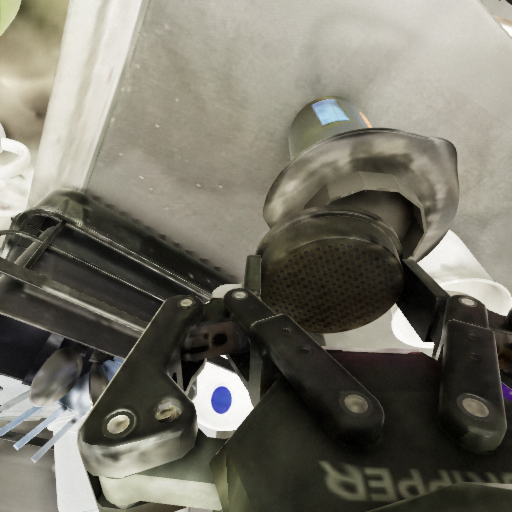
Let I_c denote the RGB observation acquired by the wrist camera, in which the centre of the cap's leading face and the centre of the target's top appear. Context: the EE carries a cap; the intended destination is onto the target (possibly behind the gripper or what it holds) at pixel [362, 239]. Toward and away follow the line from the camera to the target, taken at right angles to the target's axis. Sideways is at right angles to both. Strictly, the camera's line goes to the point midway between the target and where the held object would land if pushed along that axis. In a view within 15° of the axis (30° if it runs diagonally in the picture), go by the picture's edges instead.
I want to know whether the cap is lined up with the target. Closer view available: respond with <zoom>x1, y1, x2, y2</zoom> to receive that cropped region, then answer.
<zoom>160, 120, 470, 430</zoom>
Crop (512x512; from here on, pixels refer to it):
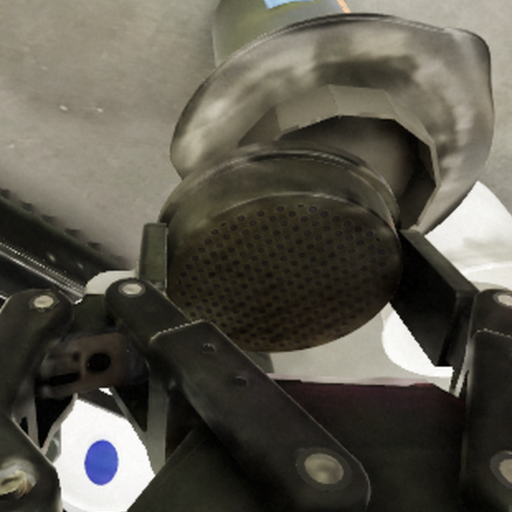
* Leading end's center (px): (273, 240)
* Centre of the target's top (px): (334, 198)
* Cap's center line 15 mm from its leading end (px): (280, 276)
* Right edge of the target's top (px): (442, 170)
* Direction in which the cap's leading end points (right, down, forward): [0.02, -0.67, 0.74]
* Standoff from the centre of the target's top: 10.2 mm
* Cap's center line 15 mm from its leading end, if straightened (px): (280, 276)
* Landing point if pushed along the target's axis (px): (269, 218)

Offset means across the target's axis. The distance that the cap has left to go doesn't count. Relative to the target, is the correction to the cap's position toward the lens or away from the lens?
Toward the lens
